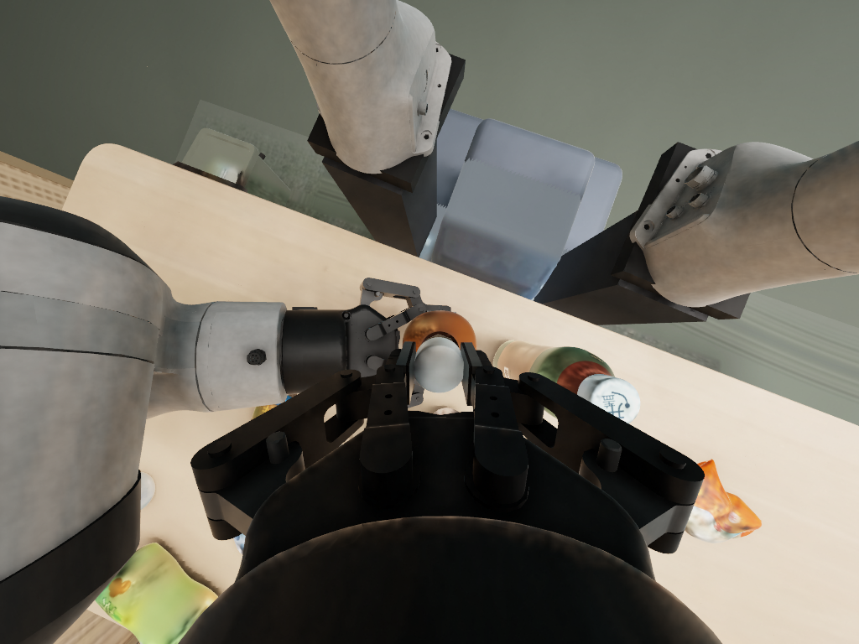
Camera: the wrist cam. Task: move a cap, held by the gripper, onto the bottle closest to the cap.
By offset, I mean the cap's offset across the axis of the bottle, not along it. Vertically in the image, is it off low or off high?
Low
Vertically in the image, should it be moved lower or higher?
Higher
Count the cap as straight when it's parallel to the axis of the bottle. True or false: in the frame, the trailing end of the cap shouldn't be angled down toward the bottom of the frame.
True
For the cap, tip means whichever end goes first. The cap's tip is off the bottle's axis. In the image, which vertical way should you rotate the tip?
Down
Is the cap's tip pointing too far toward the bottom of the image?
No
